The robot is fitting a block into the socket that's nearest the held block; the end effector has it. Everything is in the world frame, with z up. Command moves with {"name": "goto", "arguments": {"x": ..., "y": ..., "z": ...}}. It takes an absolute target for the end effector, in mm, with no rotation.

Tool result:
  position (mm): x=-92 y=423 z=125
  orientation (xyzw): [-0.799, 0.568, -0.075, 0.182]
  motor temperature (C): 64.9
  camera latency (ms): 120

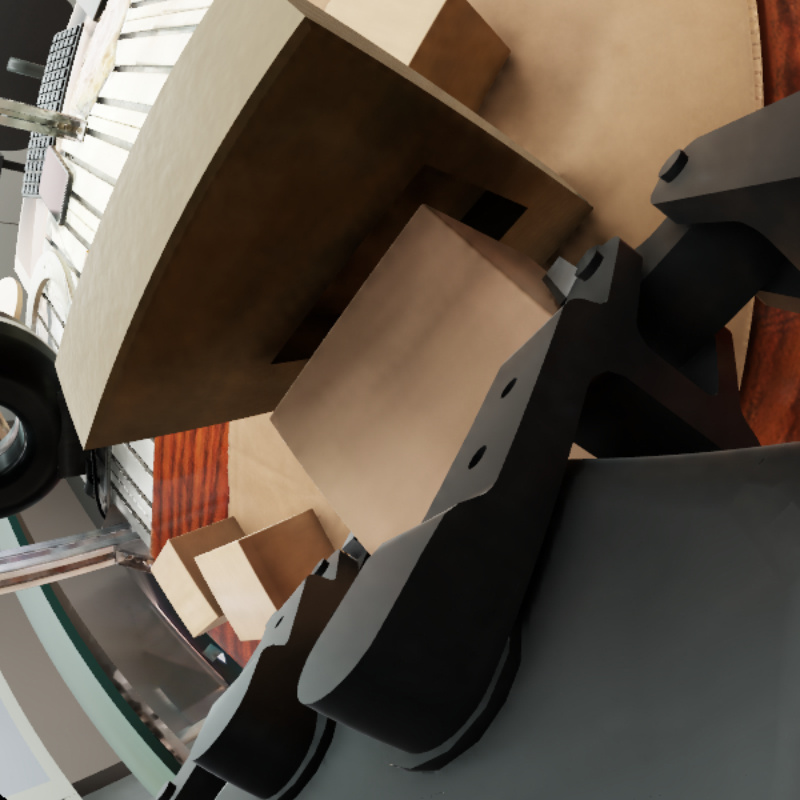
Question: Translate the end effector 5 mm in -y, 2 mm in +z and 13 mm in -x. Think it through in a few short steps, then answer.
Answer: Now at x=-92 y=423 z=125
Move by x=-13 y=-5 z=2
x: -92 - 13 = -105
y: 423 - 5 = 418
z: 125 + 2 = 127
Final answer: {"name": "goto", "arguments": {"x": -105, "y": 418, "z": 127}}
